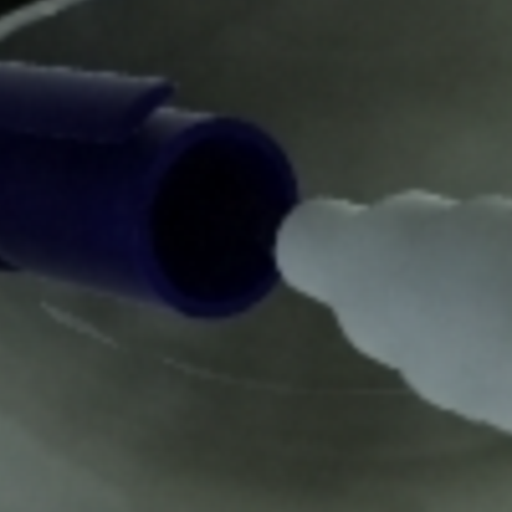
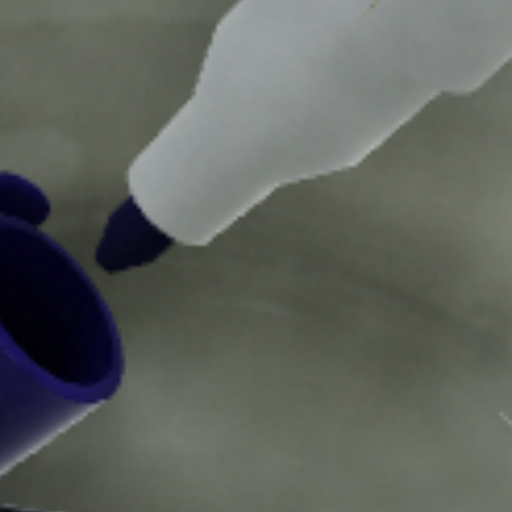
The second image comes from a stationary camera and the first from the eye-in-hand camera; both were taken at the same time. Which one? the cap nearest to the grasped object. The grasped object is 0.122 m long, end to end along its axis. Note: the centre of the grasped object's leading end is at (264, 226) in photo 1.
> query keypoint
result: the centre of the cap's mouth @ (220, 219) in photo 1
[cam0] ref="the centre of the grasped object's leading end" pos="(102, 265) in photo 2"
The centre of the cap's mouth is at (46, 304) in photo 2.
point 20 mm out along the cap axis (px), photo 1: (382, 250)
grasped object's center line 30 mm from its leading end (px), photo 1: (491, 308)
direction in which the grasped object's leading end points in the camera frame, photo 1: [-0.52, -0.17, 0.84]
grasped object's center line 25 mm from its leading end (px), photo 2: (348, 35)
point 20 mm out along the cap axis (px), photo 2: (255, 144)
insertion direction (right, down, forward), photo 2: [-0.63, 0.58, 0.52]
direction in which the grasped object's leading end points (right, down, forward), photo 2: [-0.53, 0.63, 0.57]
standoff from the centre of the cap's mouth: 5 mm
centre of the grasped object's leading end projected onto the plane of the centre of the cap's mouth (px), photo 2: (48, 306)
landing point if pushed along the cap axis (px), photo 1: (223, 218)
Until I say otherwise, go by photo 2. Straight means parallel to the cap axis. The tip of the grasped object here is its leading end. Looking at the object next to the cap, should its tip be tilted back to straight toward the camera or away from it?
Its tip should be tilted back toward the camera.
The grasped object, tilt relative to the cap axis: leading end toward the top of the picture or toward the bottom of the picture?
down
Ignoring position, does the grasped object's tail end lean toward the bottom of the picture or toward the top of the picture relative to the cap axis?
up
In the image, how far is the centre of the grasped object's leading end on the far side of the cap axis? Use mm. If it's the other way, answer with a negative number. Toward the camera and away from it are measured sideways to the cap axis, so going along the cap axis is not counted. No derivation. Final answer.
0
